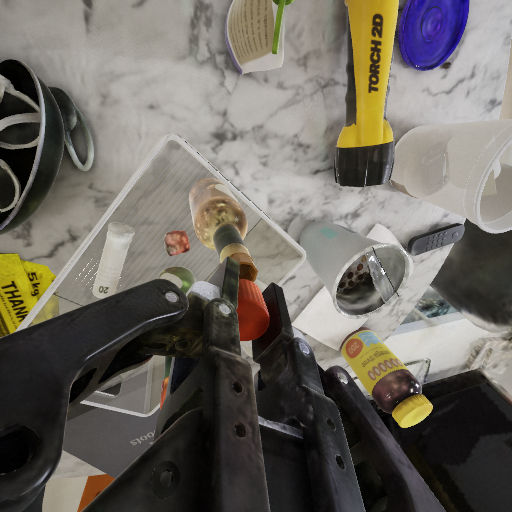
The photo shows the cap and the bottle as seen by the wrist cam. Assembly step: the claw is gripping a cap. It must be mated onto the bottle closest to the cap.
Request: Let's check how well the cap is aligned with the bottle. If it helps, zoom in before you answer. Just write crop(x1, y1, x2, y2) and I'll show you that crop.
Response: crop(180, 220, 280, 320)
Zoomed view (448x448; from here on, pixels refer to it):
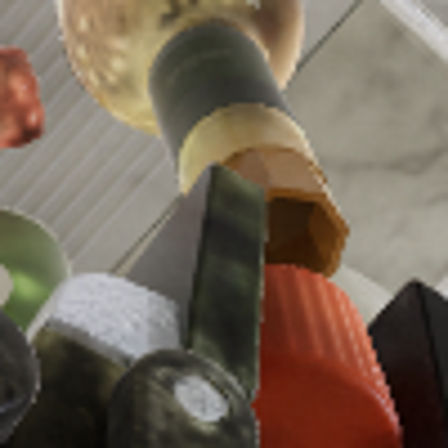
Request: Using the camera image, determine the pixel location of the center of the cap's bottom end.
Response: (271, 349)
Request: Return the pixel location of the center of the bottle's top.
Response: (283, 245)
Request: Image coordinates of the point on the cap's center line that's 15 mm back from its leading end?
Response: (280, 432)
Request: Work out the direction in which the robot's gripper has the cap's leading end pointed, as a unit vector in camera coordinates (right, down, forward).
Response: [-0.12, -0.42, 0.90]
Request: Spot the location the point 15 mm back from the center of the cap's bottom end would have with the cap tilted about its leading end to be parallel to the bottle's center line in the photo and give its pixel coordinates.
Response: (302, 436)
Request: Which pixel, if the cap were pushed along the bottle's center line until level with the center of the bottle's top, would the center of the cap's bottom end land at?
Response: (231, 238)
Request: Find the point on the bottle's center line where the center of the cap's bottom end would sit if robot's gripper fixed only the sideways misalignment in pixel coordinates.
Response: (330, 355)
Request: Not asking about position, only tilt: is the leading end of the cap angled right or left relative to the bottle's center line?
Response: Right
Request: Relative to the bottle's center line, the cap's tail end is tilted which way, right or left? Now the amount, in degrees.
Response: Left, 7°
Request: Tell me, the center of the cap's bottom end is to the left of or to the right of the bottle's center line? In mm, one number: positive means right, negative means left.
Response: -6.2
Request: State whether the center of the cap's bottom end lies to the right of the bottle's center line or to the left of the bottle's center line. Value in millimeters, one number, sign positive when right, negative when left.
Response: -6.2
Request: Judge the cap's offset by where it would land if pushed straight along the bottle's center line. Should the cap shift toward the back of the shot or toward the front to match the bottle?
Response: Toward the back
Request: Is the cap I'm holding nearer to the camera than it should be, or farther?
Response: It's nearer than it should be.
